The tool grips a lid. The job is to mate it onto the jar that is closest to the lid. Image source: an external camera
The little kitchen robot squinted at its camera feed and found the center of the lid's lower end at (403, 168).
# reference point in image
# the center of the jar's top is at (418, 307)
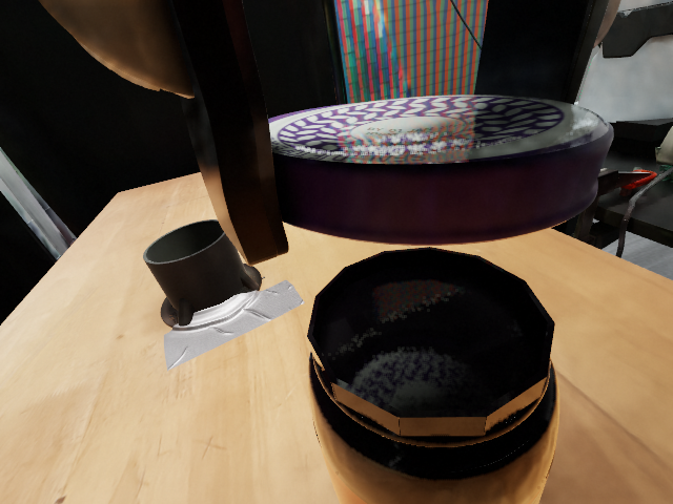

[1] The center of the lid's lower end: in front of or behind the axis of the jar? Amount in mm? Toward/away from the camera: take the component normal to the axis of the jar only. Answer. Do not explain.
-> 5.1 mm behind

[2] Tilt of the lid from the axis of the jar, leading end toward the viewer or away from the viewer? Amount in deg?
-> 1 deg toward

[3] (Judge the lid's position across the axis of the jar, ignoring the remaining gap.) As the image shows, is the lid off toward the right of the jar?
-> No

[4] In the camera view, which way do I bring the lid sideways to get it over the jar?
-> To the right

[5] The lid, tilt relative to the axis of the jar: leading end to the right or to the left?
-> Left
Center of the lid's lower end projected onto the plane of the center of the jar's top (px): (409, 294)
